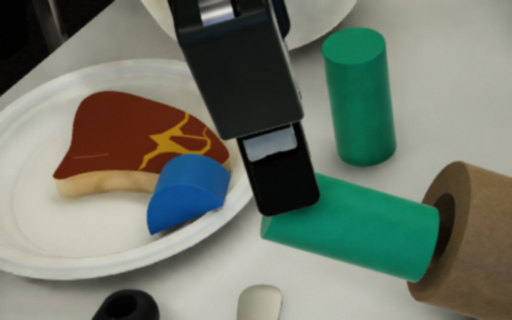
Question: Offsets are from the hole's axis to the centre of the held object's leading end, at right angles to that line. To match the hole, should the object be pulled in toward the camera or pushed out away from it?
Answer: Pushed out
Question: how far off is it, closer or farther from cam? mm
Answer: closer, 10.7 mm
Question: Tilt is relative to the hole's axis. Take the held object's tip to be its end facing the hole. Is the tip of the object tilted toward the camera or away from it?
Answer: toward
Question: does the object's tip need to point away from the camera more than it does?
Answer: yes
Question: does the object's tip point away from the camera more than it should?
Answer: no
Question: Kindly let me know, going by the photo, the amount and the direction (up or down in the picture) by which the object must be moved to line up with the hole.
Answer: Up, 6.4 mm
